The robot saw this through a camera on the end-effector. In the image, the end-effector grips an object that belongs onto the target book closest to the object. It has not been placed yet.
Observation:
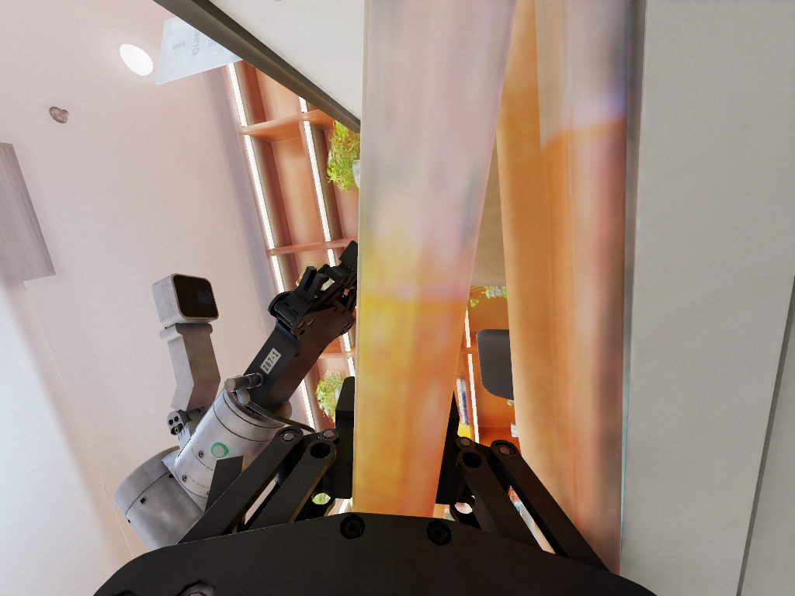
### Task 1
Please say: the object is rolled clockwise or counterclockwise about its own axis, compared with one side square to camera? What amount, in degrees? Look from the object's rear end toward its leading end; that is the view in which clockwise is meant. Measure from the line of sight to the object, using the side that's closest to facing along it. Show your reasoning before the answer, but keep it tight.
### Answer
Across its leading end, its midline runs from (404, 490) to (456, 23)
Square to the camera, that would run from (407, 576) to (437, 92)
So it's rolled about 26° clockwise
So: clockwise, 26°
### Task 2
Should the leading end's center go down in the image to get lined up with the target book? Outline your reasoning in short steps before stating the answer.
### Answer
Leading end at (423, 322), target book at (520, 297)
Gap along the axis ≈ 40.6 mm
Pushed straight on, it lands at (522, 316)
Its miss has a component of 18.6 px down in the image
Scale that way ≈ 2.48 px/mm
Offset = 18.6 / 2.48 = 7.5 mm
So: no
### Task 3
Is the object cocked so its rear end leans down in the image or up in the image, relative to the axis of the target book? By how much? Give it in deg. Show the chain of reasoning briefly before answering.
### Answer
Leading end at (423, 322)
20 mm back along its center line: (377, 319)
If it were straight, that would be at (379, 325)
The difference has a component of 6.2 px up in the image
At about 2.26 px/mm, that's 6.2 / 2.26 = 2.7 mm
Its rear end leans asin(2.7 / 20) = 8° that way, so its leading end points down in the image
So: up, 8°
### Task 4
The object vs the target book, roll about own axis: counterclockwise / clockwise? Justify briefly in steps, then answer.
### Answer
Across its leading end, its midline runs from (404, 490) to (456, 23)
Matched to the target book, that would run from (405, 516) to (449, 43)
So it's rolled about 8° clockwise
So: clockwise
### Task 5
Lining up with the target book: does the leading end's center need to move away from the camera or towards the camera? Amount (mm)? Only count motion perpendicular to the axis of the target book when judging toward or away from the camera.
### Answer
Hard to tell from this view: somewhere between 3.0 mm towards and 12.0 mm away. A closer look or another angle would help.
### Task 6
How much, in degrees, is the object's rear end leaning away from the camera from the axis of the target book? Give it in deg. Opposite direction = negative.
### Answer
-16
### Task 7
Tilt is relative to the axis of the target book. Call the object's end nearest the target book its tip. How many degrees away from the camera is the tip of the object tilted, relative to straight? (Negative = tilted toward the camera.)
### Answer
16°
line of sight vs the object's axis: 84°
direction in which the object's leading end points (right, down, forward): [1.00, 0.07, 0.01]
